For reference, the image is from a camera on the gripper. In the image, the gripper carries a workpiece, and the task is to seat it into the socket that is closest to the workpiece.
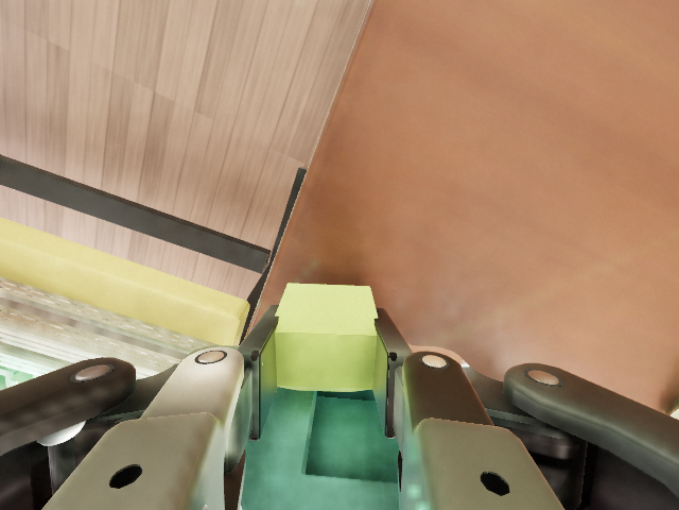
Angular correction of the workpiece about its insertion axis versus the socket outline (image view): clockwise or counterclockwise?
clockwise

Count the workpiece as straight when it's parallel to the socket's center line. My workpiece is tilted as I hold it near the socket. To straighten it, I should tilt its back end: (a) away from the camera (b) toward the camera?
b

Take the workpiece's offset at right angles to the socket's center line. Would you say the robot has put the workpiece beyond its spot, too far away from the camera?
Yes

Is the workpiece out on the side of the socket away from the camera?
Yes

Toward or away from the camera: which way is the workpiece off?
Away from the camera

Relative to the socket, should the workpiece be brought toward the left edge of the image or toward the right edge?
It should be brought toward the right edge.

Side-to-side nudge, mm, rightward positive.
15.1 mm
